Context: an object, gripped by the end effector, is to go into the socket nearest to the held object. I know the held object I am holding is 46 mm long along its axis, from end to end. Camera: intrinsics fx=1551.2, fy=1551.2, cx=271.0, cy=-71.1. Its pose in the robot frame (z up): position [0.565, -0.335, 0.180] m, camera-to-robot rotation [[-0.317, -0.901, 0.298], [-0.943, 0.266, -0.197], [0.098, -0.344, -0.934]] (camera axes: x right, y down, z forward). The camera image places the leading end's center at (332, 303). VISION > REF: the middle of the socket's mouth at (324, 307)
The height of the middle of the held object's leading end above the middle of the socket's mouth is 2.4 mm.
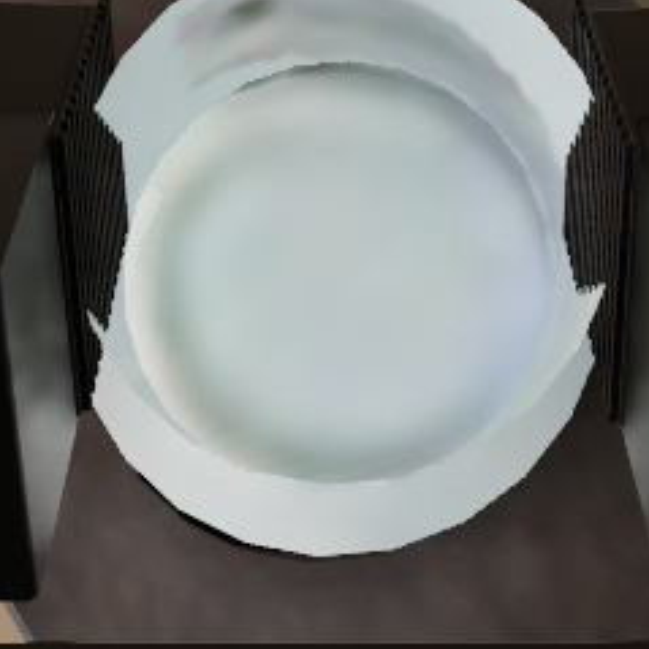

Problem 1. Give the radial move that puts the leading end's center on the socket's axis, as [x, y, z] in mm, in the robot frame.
[0.1, 0.3, 0.0]
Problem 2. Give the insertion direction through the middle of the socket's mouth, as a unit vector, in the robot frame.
[0.00, 0.00, -1.00]
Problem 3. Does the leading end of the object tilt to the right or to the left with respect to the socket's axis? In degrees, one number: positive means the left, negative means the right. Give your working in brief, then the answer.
Leading end at (332, 303)
30 mm back along its center line: (333, 249)
If it were straight, that would be at (396, 248)
The difference has a component of 62.2 px to the left
At about 15.54 px/mm, that's 62.2 / 15.54 = 4.0 mm
Its rear end leans asin(4.0 / 30) = 8° that way, so its leading end points to the right
Final answer: -8
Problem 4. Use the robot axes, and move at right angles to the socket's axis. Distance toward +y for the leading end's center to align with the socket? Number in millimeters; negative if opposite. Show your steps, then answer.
Move to the right ≈ -0.3 mm, along [-0.32, -0.95, 0.00]
Move toward the bottom of the picture ≈ 0.1 mm, along [-0.95, 0.32, 0.00]
y: -0.3 × -0.95 + 0.1 × 0.32 = 0.3 mm
Final answer: 0.3
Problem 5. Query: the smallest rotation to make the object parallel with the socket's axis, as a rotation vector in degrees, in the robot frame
[7, -2, 0]
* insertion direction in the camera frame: [-0.10, 0.34, 0.93]
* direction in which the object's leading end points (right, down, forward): [0.04, 0.34, 0.94]
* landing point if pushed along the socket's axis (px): (328, 307)
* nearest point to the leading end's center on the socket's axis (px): (328, 304)
